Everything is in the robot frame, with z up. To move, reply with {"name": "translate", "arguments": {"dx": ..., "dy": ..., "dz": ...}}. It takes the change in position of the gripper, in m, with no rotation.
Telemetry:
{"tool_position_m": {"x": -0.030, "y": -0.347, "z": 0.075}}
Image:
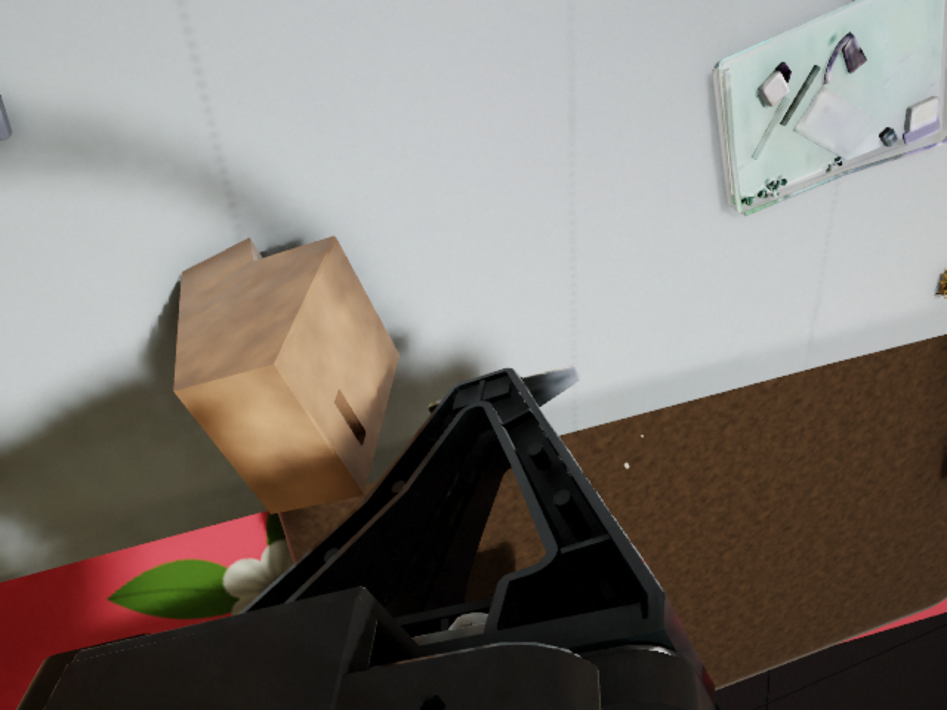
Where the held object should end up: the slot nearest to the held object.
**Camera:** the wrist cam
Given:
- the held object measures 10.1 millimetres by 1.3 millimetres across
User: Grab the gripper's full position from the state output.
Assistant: {"x": -0.030, "y": -0.347, "z": 0.075}
